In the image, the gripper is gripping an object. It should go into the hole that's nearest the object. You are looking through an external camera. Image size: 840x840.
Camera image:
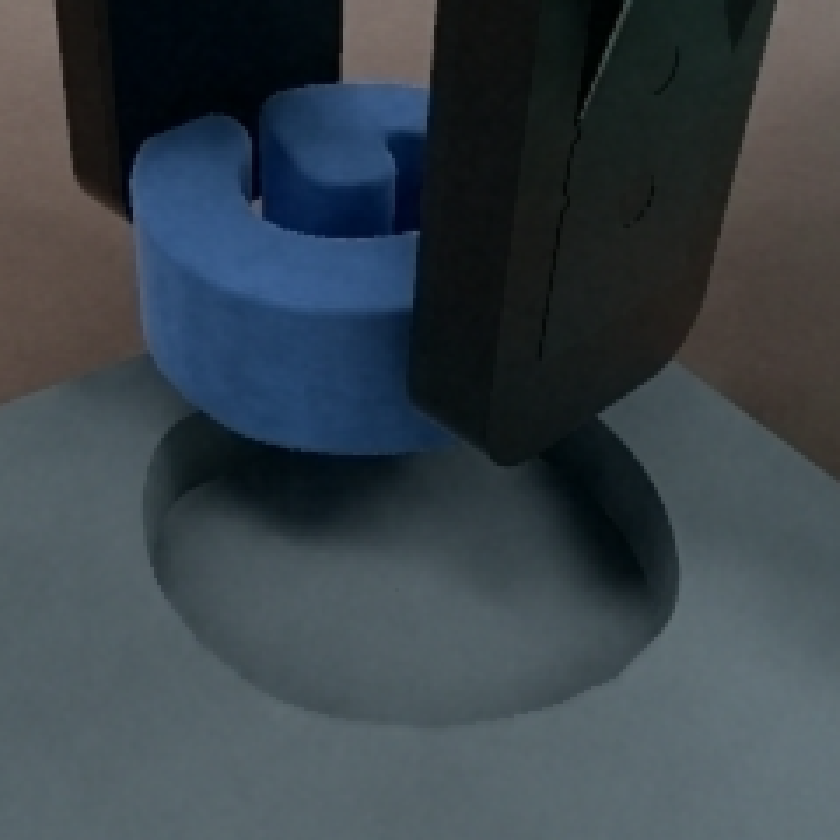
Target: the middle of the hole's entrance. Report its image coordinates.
(401, 516)

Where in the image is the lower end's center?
(349, 324)

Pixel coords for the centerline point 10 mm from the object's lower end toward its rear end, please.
(353, 208)

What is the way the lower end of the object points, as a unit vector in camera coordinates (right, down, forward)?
[-0.01, 0.76, 0.65]

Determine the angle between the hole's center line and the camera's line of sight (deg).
46

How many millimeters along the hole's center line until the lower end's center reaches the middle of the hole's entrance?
2 mm

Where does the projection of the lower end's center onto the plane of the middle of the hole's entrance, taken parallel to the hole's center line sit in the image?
(348, 349)

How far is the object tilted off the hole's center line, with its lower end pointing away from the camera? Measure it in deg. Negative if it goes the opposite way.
-1

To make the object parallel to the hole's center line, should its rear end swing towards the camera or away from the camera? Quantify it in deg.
1° towards

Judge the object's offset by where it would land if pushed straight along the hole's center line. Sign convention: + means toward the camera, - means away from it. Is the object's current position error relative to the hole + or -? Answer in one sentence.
The error is -.

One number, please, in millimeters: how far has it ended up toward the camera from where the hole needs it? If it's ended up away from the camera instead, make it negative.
-18 mm

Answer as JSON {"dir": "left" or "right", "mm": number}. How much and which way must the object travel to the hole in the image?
{"dir": "right", "mm": 4}

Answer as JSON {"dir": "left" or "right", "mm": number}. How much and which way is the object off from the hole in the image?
{"dir": "left", "mm": 4}
